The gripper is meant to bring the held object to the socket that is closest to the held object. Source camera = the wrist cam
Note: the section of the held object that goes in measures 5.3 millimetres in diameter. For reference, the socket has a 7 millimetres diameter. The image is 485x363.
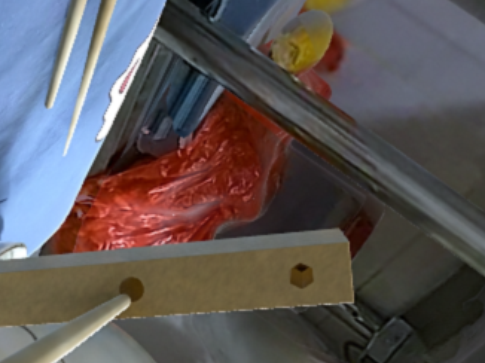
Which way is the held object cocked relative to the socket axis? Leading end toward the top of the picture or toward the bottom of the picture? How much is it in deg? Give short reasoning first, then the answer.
Leading end at [125, 300]
50 mm back along its center line: [64, 338]
If it were straight, that would be at [76, 334]
The difference has a component of 5.6 px toward the bottom of the picture
At about 4.48 px/mm, that's 5.6 / 4.48 = 1.2 mm
Its tail end leans asin(1.2 / 50) = 1° that way, so its leading end points toward the top of the picture
So: 1° up
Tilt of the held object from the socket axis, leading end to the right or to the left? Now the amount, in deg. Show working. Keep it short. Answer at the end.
Leading end at [125, 300]
50 mm back along its center line: [64, 338]
If it were straight, that would be at [76, 334]
The difference has a component of 11.5 px to the left
At about 4.38 px/mm, that's 11.5 / 4.38 = 2.6 mm
Its tail end leans asin(2.6 / 50) = 3° that way, so its leading end points to the right
So: 3° right
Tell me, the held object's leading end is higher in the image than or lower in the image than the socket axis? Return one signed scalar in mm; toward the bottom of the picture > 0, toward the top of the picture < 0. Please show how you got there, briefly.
Leading end at [125, 300], socket at [131, 289]
Gap along the axis ≈ 0.6 mm
Pushed straight in, it lands at [125, 299]
Its miss has a component of 10.4 px toward the bottom of the picture
Scale that way ≈ 3.54 px/mm
Offset = 10.4 / 3.54 = 2.9 mm
So: 2.9
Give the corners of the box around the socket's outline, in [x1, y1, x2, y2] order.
[119, 276, 144, 302]
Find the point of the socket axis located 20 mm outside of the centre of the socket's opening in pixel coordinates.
[115, 300]
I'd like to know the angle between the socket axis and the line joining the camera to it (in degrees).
14
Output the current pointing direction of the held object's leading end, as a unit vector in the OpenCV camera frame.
[0.31, -0.13, 0.94]
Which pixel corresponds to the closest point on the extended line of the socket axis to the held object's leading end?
[131, 289]
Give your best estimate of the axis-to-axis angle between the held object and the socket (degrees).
3
